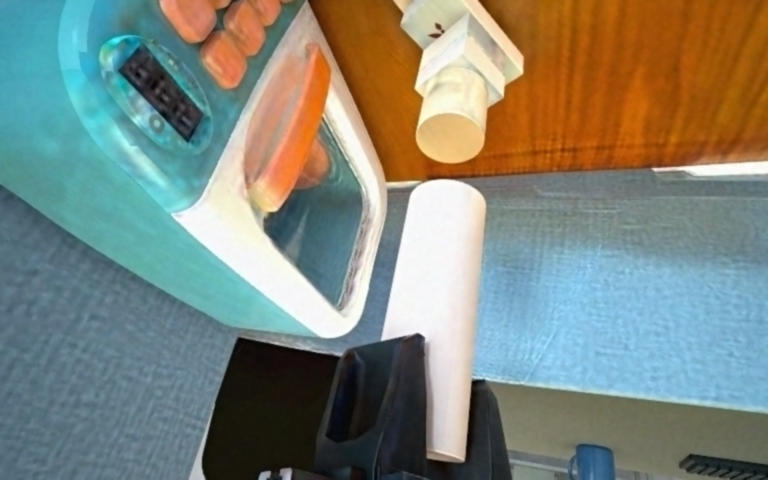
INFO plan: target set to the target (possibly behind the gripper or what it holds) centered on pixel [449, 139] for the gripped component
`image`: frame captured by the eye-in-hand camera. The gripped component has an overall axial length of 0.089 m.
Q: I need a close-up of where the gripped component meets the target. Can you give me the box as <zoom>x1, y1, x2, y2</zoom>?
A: <zoom>190, 60, 600, 470</zoom>
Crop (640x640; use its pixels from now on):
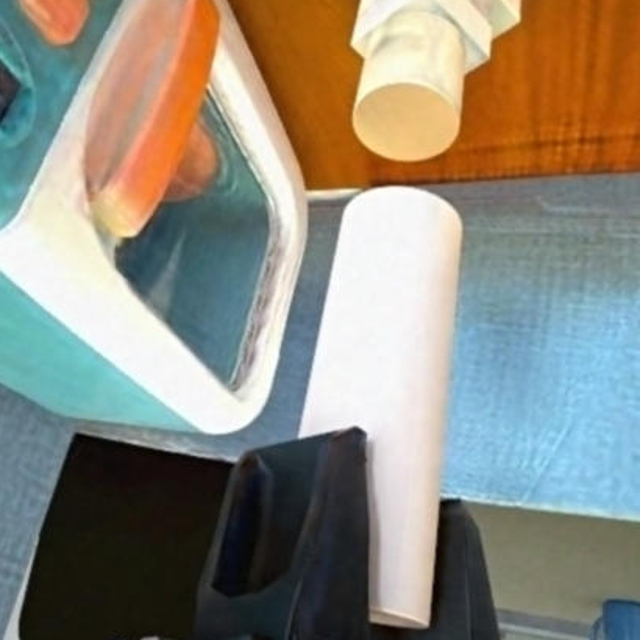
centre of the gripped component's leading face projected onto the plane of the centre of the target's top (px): (415, 130)

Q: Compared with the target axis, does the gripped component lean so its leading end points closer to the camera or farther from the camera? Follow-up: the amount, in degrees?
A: closer, 1.1°
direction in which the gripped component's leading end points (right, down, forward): [0.19, -0.84, 0.50]
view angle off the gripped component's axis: 53.3°
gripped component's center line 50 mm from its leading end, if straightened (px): (374, 409)
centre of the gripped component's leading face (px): (401, 224)
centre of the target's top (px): (404, 124)

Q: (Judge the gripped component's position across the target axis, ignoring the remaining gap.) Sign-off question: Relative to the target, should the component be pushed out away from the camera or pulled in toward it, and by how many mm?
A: In toward the camera, 1.6 mm

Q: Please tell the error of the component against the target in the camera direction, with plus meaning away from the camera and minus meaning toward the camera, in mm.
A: +1.6 mm
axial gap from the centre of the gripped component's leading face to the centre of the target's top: 33.4 mm
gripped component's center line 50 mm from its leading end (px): (374, 411)

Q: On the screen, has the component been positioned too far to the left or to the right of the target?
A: It has been positioned too far to the right.

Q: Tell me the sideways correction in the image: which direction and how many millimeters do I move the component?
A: Left, 3.0 mm
